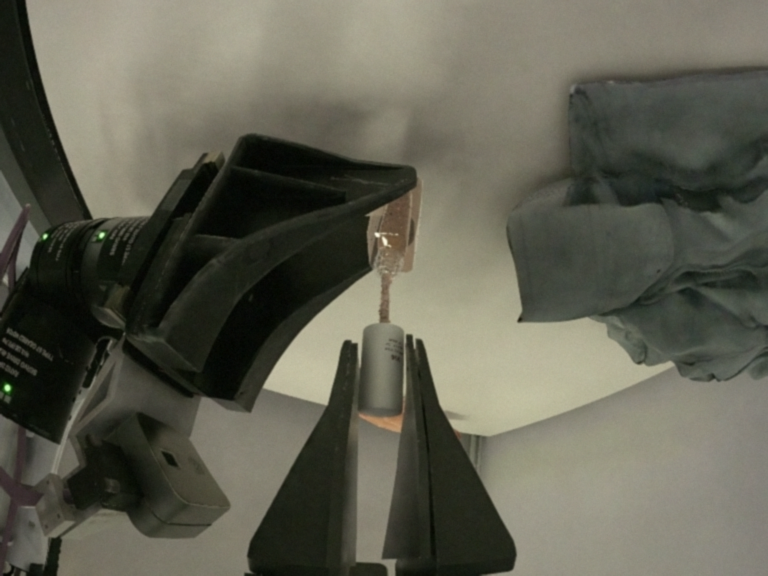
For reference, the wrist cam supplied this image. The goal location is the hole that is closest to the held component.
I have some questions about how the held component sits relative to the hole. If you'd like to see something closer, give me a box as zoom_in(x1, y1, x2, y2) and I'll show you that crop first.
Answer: zoom_in(330, 240, 430, 340)
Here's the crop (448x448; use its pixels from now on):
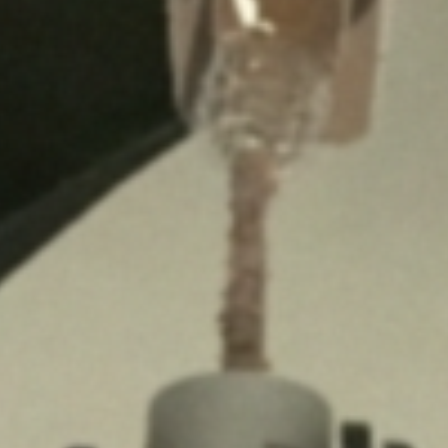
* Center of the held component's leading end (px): (253, 152)
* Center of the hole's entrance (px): (253, 152)
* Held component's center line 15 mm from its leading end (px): (246, 301)
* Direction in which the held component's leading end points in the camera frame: [0.04, -0.84, 0.55]
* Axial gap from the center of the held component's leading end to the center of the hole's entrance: 1.3 mm
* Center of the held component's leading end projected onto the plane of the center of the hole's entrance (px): (255, 140)

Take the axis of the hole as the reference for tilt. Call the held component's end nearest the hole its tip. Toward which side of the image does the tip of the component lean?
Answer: Left

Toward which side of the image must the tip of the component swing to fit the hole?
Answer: Right
